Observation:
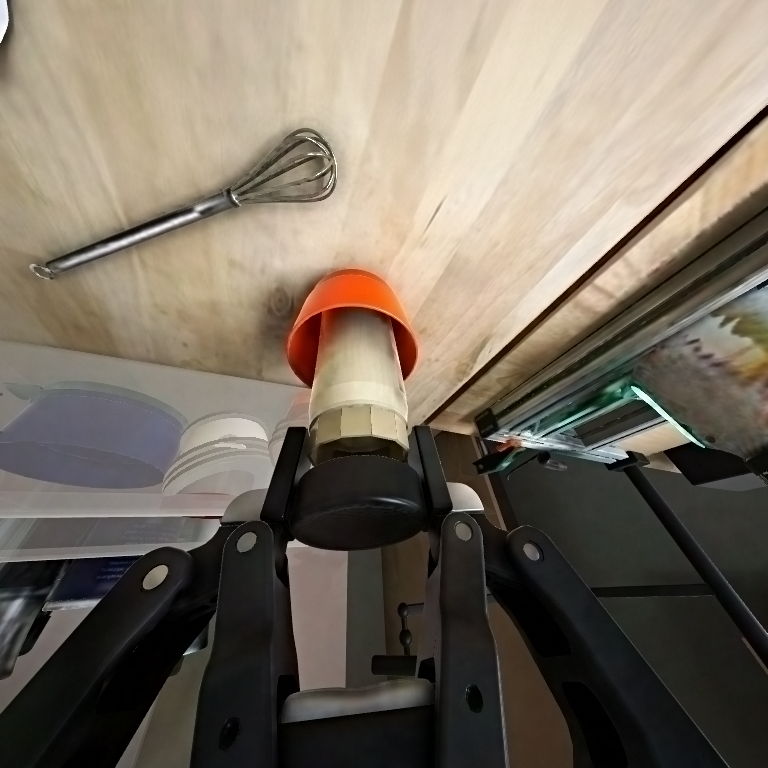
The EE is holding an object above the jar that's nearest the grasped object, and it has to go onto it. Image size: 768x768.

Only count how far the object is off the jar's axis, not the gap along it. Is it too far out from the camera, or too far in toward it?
Too far out from the camera, 2.3 mm.

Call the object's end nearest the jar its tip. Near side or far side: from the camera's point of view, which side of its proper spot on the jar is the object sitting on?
Far side

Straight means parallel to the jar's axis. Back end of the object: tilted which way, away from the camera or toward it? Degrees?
Toward the camera, 9°
